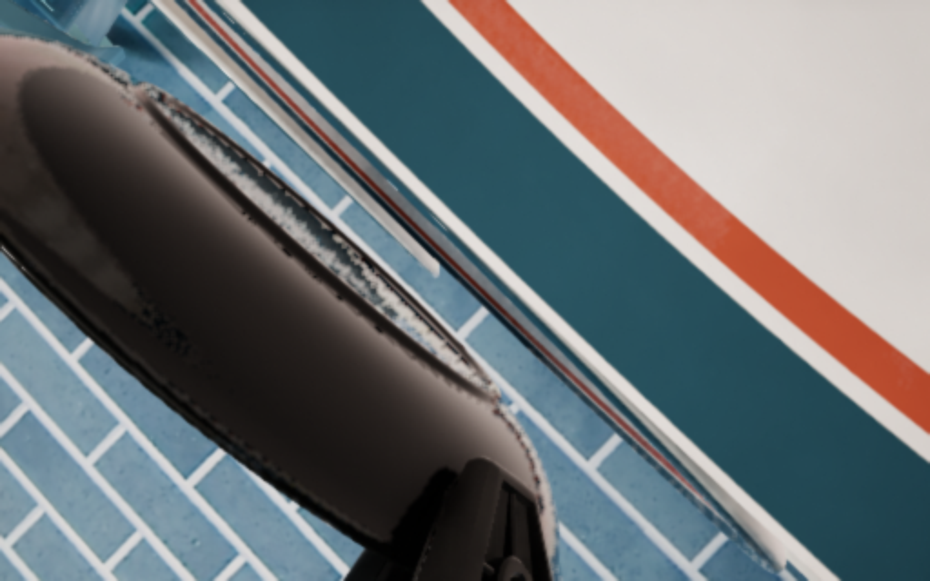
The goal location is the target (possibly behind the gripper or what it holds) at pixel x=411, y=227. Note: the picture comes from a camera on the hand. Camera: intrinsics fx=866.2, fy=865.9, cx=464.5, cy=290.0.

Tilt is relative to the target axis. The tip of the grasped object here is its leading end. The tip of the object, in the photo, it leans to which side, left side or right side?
left

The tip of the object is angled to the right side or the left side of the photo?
It is angled to the left side.

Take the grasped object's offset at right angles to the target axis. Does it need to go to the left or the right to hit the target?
right

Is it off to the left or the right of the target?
left

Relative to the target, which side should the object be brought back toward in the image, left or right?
Right
